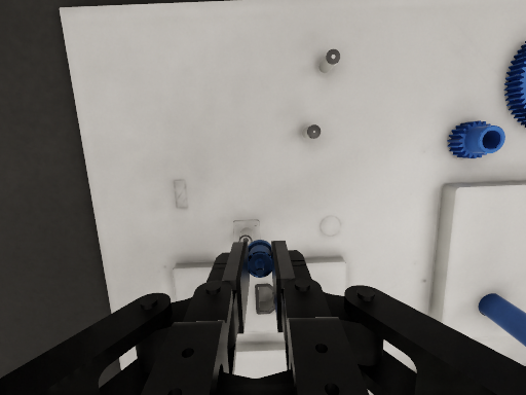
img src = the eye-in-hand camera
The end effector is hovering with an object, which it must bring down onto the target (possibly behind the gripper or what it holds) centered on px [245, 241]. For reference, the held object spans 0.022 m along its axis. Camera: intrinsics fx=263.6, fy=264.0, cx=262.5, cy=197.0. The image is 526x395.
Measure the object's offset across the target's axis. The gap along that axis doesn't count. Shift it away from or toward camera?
Away
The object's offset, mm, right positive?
8.7 mm
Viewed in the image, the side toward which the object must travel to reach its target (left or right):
Left
